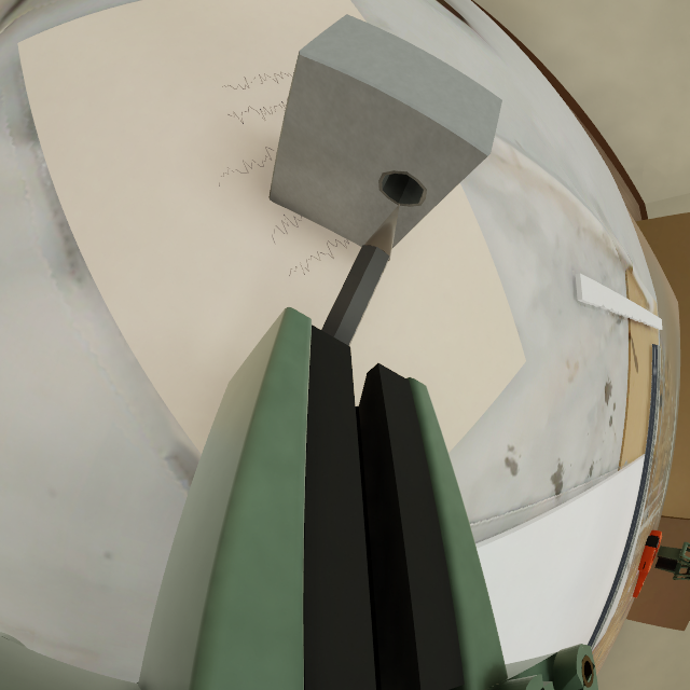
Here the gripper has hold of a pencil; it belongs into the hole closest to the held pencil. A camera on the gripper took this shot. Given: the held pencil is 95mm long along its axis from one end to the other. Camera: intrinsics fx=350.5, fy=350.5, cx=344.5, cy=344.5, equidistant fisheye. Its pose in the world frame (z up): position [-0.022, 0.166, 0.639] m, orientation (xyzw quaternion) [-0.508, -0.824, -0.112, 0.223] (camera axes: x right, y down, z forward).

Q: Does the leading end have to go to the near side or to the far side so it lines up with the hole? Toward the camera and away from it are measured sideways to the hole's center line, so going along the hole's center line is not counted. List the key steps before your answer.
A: Leading end at x=399, y=203, hole at x=402, y=189
Gap along the axis ≈ 3.0 mm
Pushed straight in, it lands at x=403, y=194
Its miss has a component of 4.4 px to the far side
Scale that way ≈ 2.7 px/mm
Offset = 4.4 / 2.7 = 1.6 mm
Answer: near side
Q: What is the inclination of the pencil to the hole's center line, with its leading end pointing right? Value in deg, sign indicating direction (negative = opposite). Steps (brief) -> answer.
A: Leading end at x=399, y=203
30 mm back along its center line: x=347, y=314
If it were straight, that would be at x=351, y=312
The difference has a component of 3.5 px left
At about 4.98 px/mm, that's 3.5 / 4.98 = 0.7 mm
Its tail end leans asin(0.7 / 30) = 1° that way, so its leading end points right
Answer: 1
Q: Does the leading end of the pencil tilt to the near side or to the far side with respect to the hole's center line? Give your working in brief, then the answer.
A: If it were straight, the pencil would be seen about 51° from end-on
It's seen about 55° from end-on
Its tail end leans 55 - 51 = 4° to the far side, so its leading end points to the near side
Answer: near side
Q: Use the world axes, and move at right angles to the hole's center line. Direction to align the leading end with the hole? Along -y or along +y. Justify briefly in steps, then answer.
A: Move right ≈ -0.8 mm, along [0.00, 0.92, 0.40]
Move to the far side ≈ -1.6 mm, along [0.00, 0.40, -0.92]
y: -0.8 × 0.92 + -1.6 × 0.4 = -1.4 mm
Answer: -y
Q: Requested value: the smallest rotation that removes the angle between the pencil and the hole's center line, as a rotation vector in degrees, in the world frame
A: [0, -5, -1]
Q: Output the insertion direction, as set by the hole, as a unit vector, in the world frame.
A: [-1.00, 0.00, 0.00]
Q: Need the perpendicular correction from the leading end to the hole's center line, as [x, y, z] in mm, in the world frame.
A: [0.0, -1.4, 1.2]
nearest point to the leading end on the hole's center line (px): x=398, y=197
